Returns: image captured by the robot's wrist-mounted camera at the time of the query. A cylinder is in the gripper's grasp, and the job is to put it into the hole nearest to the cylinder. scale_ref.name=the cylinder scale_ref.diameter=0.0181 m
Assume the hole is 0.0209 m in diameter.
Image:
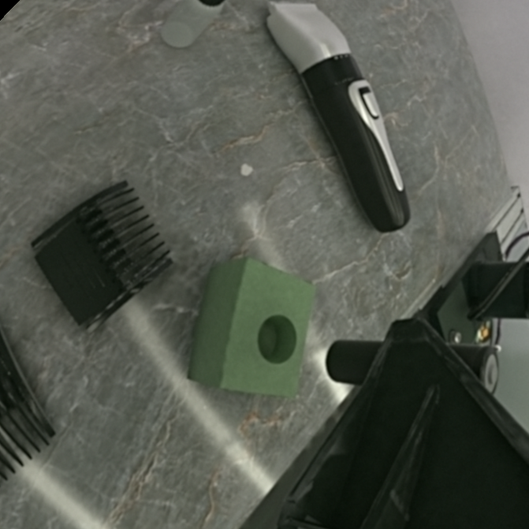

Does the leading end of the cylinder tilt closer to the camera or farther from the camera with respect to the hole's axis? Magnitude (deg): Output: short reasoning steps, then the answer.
If it were straight, the cylinder would be seen about 47° from end-on
It's seen about 48° from end-on
Its rear end leans 48 - 47 = 1° farther from the camera, so its leading end points closer to the camera
So: 1 deg closer
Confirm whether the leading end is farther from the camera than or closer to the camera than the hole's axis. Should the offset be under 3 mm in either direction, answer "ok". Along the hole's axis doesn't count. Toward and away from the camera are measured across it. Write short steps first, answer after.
Leading end at [339, 361], hole at [277, 339]
Gap along the axis ≈ 20.9 mm
Pushed straight in, it lands at [305, 357]
Its miss has a component of 29.4 px farther from the camera
Scale that way ≈ 1.76 px/mm
Offset = 29.4 / 1.76 = 16.7 mm
So: farther
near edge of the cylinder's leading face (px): [323, 360]
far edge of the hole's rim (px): [296, 341]
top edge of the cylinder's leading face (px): [340, 339]
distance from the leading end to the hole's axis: 18.1 mm
